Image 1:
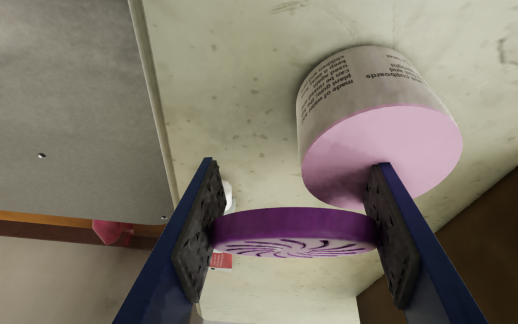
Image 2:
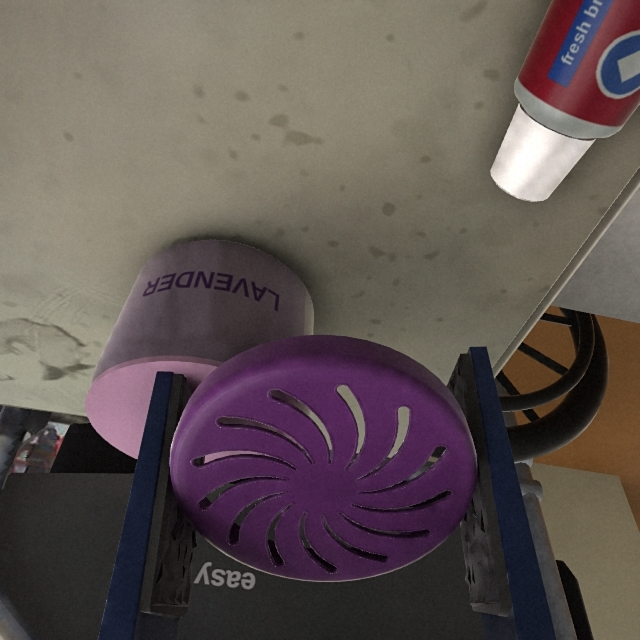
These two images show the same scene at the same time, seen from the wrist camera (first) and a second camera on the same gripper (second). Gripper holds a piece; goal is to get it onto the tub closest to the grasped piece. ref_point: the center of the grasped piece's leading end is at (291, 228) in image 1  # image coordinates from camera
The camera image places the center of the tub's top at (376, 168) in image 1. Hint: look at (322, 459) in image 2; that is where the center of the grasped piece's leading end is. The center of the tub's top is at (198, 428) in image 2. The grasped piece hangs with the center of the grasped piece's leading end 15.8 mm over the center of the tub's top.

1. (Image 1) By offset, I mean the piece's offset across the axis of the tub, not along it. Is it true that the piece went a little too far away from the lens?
Yes

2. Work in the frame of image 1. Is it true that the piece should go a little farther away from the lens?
No

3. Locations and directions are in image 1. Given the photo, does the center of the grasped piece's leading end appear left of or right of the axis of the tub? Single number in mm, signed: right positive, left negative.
-35.7

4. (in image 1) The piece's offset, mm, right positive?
-35.7 mm

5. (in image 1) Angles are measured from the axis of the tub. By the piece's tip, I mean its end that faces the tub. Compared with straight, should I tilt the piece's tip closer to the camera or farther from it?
Farther from the camera.

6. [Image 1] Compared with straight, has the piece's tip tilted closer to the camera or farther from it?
Closer to the camera.

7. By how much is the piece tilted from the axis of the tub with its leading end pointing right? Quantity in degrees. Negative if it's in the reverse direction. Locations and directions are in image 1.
4

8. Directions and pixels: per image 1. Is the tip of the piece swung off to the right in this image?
Yes.
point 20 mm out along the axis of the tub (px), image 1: (392, 213)
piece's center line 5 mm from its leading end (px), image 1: (291, 241)
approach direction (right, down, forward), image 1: [0.03, -0.73, 0.68]
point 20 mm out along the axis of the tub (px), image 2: (181, 503)
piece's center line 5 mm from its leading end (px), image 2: (322, 477)
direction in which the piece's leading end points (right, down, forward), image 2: [0.03, -0.49, 0.87]
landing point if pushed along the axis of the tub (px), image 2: (325, 397)
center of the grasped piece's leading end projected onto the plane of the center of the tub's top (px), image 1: (289, 195)
